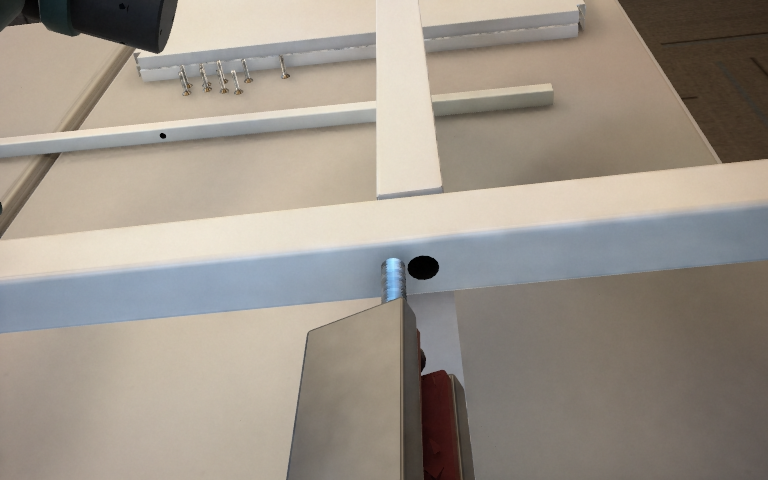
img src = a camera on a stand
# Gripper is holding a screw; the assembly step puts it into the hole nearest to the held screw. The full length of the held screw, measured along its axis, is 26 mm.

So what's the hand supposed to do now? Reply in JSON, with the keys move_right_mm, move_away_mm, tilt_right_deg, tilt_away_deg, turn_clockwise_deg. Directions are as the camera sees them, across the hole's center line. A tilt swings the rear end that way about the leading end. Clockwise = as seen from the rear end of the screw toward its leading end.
{"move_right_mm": 6.0, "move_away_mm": 2.4, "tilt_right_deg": 0, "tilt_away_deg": -1, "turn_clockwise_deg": 0}
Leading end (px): (393, 265)
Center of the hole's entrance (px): (423, 267)
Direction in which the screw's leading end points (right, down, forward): [-0.01, -0.62, 0.79]
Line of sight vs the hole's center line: 40 degrees
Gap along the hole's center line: 0.0017 m
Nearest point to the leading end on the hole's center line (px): (423, 273)
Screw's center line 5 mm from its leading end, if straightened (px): (393, 282)
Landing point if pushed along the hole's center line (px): (393, 260)
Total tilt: 1 degree
